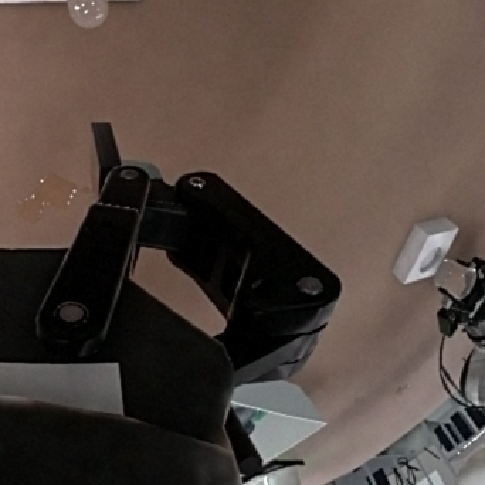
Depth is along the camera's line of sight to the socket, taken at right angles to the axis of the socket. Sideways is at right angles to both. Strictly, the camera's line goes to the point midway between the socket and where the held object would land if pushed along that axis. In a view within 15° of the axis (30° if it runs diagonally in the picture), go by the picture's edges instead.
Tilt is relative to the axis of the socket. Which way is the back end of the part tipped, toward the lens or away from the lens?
Toward the lens
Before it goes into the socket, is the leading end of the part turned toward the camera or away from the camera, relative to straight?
away
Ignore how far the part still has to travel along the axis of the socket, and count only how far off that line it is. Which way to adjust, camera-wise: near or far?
Near.
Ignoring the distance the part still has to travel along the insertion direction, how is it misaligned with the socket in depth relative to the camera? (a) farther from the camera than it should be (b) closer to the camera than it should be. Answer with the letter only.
a
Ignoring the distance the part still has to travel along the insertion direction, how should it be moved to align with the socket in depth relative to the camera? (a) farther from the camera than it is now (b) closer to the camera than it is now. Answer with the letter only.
b
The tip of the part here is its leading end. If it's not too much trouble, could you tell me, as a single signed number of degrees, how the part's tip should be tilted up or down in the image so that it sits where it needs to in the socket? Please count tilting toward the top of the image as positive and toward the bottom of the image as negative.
+11°
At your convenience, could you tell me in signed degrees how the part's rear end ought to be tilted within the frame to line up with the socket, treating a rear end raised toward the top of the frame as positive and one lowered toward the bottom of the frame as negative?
-11°
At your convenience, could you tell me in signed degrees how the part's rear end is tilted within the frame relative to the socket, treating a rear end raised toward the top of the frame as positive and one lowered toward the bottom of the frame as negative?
+11°
